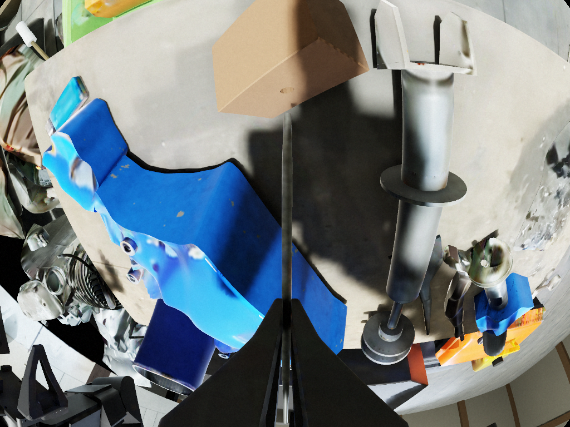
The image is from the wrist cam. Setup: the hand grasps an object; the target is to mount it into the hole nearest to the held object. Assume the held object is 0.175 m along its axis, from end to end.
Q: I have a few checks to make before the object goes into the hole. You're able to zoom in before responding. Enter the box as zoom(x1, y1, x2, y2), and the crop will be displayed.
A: zoom(230, 50, 350, 170)
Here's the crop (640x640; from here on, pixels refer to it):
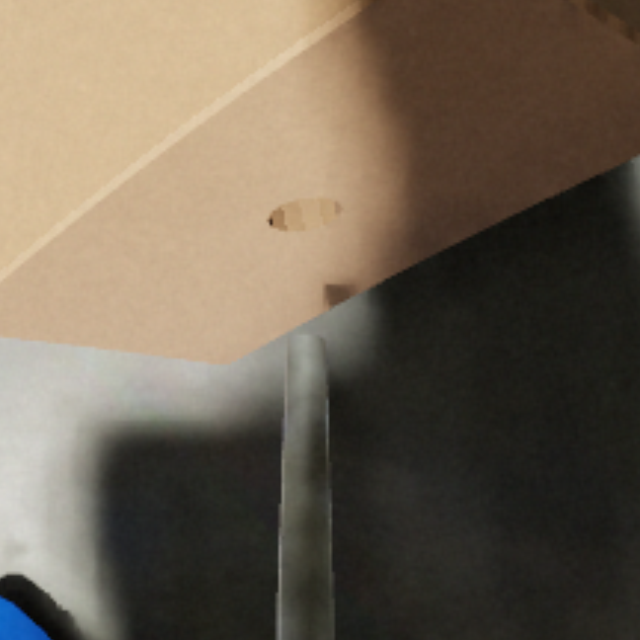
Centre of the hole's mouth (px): (304, 214)
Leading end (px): (306, 339)
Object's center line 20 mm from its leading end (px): (305, 591)
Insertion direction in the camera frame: [-0.17, -0.98, -0.03]
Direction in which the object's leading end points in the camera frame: [0.00, -0.99, -0.11]
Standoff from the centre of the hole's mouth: 0.011 m
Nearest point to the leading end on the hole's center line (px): (329, 337)
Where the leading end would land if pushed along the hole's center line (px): (281, 216)
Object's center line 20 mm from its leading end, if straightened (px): (352, 584)
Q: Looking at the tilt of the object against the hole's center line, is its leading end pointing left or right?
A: Right
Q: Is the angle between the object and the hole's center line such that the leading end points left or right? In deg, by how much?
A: Right, 10°
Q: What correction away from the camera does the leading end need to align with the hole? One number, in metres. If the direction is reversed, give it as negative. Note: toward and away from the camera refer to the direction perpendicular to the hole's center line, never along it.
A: +0.001
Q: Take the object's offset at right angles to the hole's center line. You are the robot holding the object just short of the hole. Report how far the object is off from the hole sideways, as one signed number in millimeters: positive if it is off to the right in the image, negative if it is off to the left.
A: -2 mm
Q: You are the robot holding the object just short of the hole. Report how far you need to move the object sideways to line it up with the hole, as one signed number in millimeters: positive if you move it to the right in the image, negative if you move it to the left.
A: +2 mm
